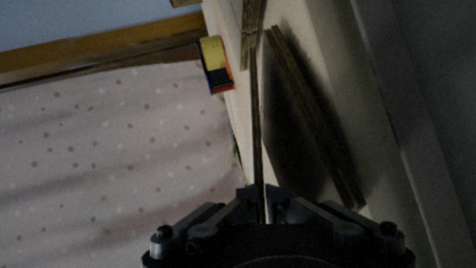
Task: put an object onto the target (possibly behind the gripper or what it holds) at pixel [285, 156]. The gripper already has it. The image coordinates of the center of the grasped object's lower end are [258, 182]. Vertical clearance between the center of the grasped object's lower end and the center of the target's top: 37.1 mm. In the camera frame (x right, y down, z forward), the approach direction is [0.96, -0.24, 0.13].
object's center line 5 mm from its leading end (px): [253, 182]
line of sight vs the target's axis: 77.7°
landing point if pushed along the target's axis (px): [292, 172]
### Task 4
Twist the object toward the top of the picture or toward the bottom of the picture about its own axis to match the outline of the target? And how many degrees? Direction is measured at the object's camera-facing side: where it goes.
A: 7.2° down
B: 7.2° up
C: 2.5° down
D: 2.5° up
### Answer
C
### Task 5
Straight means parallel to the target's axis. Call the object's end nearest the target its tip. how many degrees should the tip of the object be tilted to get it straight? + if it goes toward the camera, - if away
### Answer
-4.7°
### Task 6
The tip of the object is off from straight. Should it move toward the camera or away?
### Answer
away
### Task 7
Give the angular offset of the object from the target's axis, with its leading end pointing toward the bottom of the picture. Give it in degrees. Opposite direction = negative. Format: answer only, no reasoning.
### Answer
14.3
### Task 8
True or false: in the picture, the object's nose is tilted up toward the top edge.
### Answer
False
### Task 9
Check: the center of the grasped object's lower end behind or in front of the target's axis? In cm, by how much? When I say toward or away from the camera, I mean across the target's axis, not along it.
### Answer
Unclear from this view: probably between 2.20 cm in front and 0.10 cm in front. A closer look or another angle would help.
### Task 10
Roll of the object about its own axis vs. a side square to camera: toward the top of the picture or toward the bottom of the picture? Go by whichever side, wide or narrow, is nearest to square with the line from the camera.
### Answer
up
